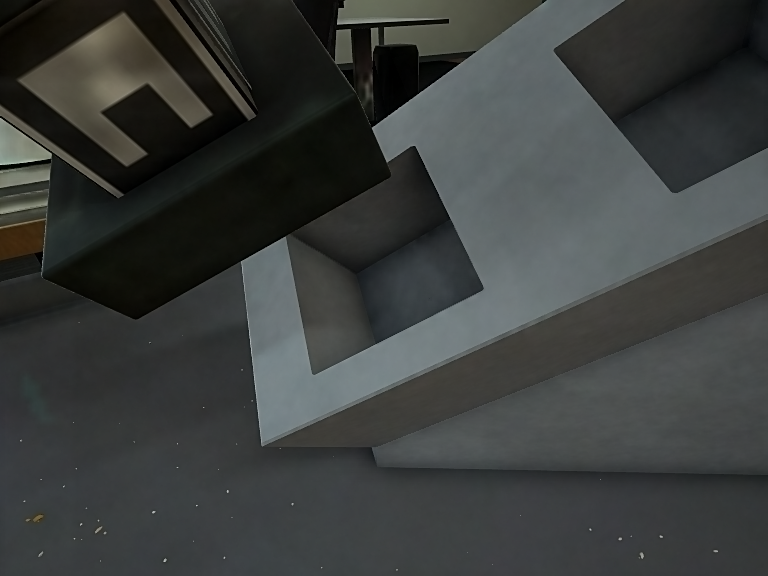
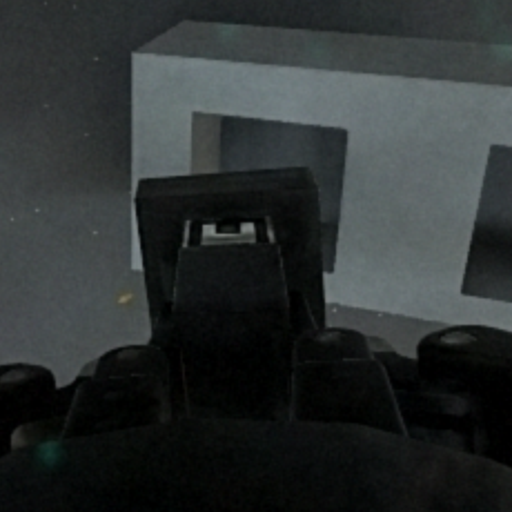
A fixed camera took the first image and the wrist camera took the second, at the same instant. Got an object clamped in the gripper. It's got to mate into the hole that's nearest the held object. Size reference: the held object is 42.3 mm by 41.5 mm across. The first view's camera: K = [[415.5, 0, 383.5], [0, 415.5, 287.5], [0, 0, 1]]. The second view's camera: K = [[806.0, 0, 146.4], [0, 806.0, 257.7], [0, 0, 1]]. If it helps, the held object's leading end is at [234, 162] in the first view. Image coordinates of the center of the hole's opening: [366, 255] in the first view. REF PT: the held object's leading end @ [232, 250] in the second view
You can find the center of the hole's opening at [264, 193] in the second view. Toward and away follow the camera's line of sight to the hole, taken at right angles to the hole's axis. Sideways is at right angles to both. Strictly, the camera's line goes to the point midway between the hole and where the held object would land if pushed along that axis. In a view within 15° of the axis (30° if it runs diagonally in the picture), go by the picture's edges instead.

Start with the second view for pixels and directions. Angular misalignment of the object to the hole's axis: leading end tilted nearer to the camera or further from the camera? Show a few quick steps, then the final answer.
Leading end at [232, 250]
50 mm back along its center line: [233, 359]
If it were straight, that would be at [172, 356]
The difference has a component of 24.0 px nearer to the camera
At about 4.18 px/mm, that's 24.0 / 4.18 = 5.7 mm
Its rear end leans asin(5.7 / 50) = 7° that way, so its leading end points further from the camera
So: further

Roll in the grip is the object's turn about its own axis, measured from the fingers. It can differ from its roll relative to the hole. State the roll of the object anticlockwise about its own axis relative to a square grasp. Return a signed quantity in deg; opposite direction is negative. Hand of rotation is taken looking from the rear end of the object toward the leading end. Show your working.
Across its leading end, its midline runs from [148, 255] to [318, 244]
Square in the fingers, that would run from [148, 257] to [318, 242]
So it's rolled about 1° clockwise
So: -1

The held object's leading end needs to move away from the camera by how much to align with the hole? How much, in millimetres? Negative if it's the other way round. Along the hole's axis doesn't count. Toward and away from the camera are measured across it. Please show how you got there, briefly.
The second view: leading end at [232, 250], hole at [264, 193]
The first view: leading end at [234, 162], hole at [366, 255]
Let g be the gap along the axis, d the offset away from the second view's camera, and s the offset to the right in the second view
s ≈ 0.1 mm
In the second view it looks 15.9 mm out along the axis: 0.41 g + 0.91 d = 15.9
In the first view it looks 26.5 mm out along the axis: 0.66 g - 0.44 d - 0.61 s = 26.5
Solving: g = 39.9 mm, d = -0.5 mm
So: 0.5

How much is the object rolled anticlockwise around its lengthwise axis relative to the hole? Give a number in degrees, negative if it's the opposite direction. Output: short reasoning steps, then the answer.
Across its leading end, its midline runs from [148, 255] to [318, 244]
Matched to the hole, that would run from [147, 245] to [318, 255]
So it's rolled about 8° anticlockwise
So: 8
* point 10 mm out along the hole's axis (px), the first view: [341, 238]
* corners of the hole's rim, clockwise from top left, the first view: [284, 232], [417, 141], [483, 290], [311, 376]
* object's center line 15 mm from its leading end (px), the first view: [166, 86]
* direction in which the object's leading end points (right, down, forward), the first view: [0.31, 0.43, 0.85]
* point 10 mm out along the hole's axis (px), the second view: [256, 206]
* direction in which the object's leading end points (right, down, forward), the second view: [0.09, -0.43, 0.90]
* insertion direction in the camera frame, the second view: [0.33, -0.42, 0.85]
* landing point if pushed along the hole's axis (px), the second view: [265, 192]
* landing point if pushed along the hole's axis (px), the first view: [366, 253]

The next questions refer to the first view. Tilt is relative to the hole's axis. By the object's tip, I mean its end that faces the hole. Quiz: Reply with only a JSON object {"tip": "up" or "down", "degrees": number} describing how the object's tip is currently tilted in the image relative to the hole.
{"tip": "down", "degrees": 12}

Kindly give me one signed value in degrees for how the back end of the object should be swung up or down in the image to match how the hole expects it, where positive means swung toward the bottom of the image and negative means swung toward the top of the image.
+12°

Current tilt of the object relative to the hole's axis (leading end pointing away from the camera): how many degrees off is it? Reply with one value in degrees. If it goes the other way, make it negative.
6
